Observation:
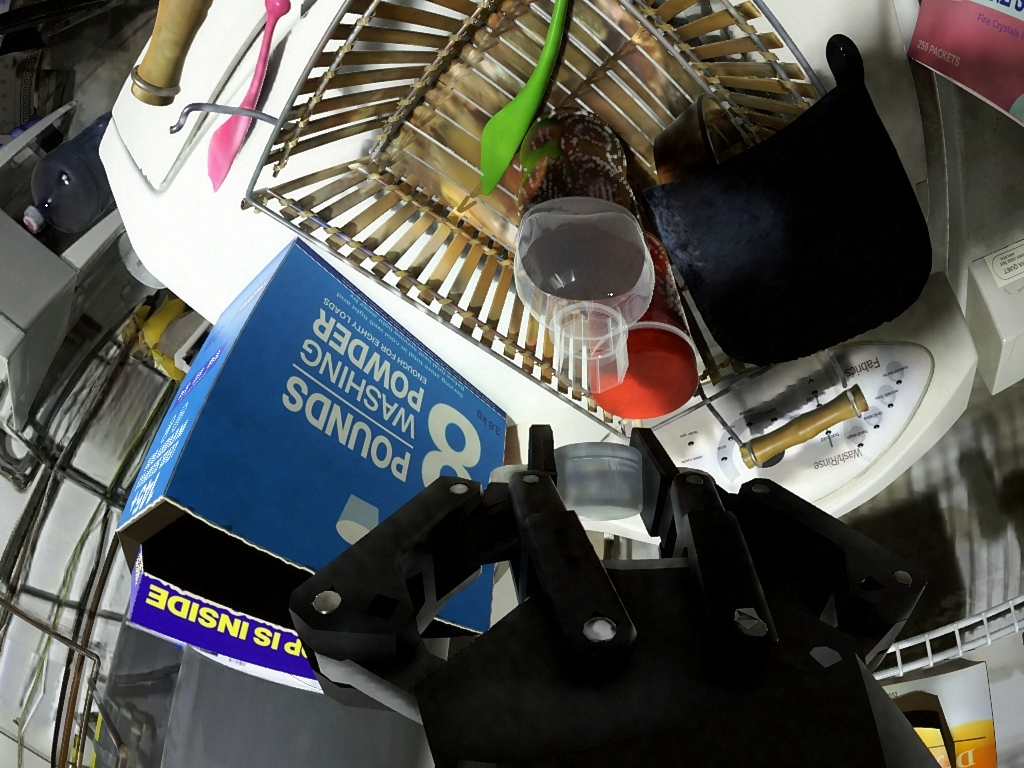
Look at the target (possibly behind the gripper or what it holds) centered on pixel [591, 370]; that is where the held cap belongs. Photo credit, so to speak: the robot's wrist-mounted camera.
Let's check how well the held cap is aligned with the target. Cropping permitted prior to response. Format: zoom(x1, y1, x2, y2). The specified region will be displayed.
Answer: zoom(470, 340, 700, 570)
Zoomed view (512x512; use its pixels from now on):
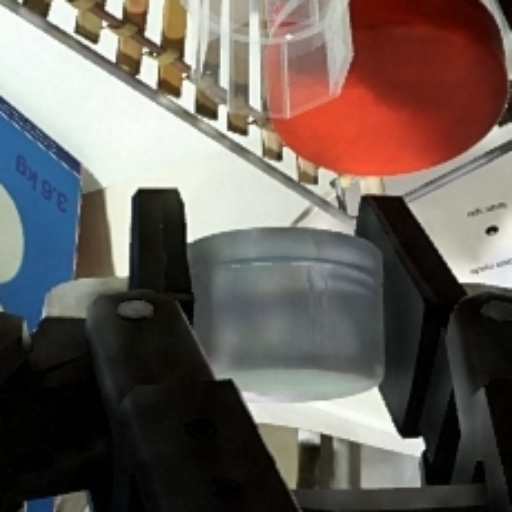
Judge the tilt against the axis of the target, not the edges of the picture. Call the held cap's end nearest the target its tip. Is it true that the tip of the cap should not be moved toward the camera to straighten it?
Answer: Yes
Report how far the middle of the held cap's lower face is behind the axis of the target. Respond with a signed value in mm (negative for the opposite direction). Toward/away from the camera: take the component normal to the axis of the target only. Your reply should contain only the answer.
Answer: +7
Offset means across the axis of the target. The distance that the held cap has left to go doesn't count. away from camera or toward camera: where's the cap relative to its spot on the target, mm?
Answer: away from camera, 7 mm
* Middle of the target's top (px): (270, 68)
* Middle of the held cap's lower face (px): (278, 259)
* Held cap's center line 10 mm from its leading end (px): (278, 325)
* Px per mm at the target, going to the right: 6.2
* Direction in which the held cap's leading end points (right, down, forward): [0.05, -0.90, 0.43]
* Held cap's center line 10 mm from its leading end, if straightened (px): (278, 319)
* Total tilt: 14°
